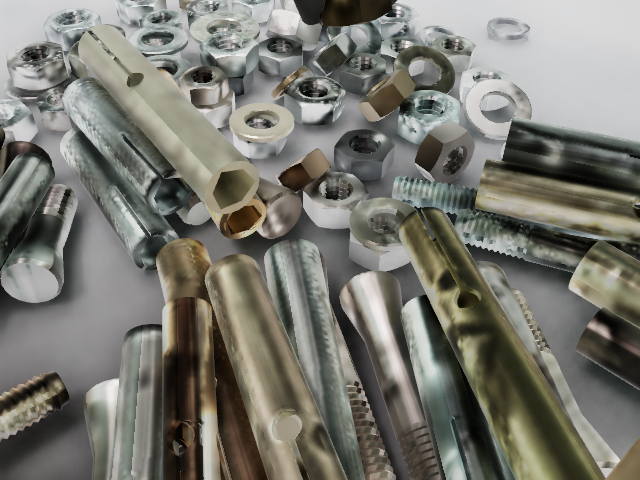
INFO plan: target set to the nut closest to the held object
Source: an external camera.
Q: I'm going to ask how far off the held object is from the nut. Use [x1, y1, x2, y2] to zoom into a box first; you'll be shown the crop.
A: [200, 0, 430, 230]
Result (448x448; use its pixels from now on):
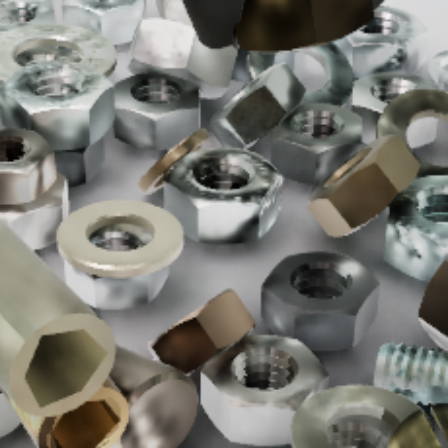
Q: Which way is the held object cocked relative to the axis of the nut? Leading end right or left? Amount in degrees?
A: 11 deg right
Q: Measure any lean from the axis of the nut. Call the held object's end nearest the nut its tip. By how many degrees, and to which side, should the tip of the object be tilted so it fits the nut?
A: 11° to the left
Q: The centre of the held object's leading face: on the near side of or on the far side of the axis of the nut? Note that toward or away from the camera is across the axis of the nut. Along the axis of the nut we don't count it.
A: Far side
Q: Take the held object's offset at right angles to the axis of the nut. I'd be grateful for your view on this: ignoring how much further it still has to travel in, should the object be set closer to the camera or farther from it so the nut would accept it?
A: closer
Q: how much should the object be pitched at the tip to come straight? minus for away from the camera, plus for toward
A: -10°
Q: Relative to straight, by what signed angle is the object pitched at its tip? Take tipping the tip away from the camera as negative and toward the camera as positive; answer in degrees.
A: +10°
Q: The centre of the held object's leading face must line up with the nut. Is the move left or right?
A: Right
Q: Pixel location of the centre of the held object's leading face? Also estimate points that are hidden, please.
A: (298, 31)
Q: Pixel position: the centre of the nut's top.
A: (321, 280)
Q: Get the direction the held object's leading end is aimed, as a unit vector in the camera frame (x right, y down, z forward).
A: [0.17, 0.83, 0.54]
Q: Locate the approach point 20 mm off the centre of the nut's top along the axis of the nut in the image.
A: (331, 132)
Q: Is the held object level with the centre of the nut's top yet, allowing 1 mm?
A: No
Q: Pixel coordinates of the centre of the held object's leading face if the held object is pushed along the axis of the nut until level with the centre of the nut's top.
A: (288, 258)
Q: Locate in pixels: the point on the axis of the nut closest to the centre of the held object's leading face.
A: (336, 51)
